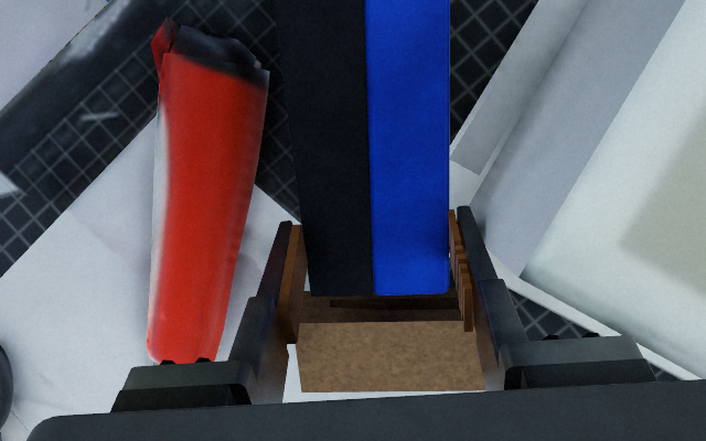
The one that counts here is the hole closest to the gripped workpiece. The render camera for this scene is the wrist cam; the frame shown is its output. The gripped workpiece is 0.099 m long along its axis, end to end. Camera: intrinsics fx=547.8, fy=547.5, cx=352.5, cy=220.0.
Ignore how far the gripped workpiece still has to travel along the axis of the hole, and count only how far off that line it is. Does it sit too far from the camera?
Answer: No.
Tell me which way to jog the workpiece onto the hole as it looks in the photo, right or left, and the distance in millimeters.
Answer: Right, 6.4 millimeters
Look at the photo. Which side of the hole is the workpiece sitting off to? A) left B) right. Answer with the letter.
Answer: A
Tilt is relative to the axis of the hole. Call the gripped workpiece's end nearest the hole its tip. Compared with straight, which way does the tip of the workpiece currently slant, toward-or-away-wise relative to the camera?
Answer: Toward the camera
